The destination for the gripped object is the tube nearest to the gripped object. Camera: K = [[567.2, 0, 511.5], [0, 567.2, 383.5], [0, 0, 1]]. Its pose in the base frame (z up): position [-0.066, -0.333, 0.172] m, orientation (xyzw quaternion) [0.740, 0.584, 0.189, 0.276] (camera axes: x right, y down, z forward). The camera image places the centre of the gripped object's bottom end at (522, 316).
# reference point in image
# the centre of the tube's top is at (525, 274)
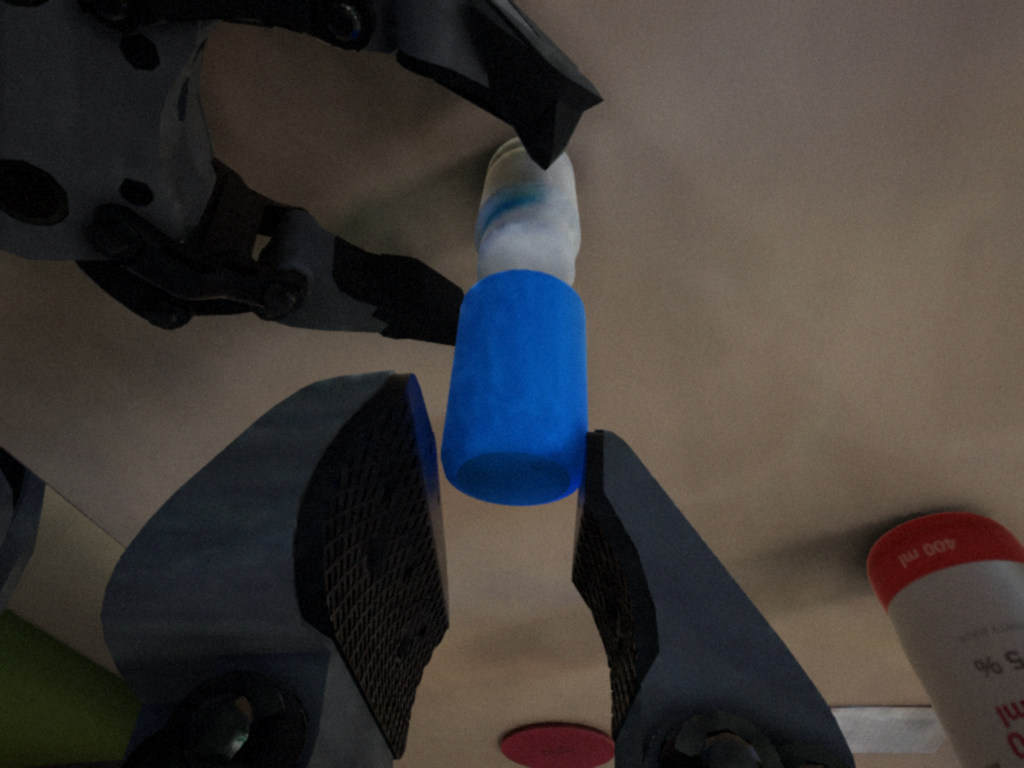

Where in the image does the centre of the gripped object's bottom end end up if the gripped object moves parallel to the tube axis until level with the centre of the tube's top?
(524, 275)
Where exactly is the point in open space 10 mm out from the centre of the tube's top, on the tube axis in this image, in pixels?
(524, 297)
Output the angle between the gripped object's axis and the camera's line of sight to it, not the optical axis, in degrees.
46°
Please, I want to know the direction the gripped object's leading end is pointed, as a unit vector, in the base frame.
[-0.23, 0.07, -0.97]
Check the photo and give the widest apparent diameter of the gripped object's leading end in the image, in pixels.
125 px
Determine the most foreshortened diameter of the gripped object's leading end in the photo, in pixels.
87 px
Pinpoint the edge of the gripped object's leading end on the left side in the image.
(460, 313)
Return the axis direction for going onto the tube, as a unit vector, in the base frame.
[0.00, 0.00, -1.00]
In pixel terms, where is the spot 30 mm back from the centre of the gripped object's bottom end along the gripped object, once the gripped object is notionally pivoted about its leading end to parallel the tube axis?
(517, 419)
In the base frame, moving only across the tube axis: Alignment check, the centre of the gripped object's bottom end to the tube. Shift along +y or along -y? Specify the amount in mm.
+y, 0.2 mm
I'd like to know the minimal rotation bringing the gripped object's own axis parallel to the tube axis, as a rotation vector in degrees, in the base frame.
[-4, -13, 0]
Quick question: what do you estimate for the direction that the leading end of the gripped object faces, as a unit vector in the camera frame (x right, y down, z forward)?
[0.05, -0.80, 0.60]
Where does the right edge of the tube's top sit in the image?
(575, 276)
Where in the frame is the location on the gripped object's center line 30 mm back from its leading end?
(515, 447)
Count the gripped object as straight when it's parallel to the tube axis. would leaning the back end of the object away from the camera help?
no
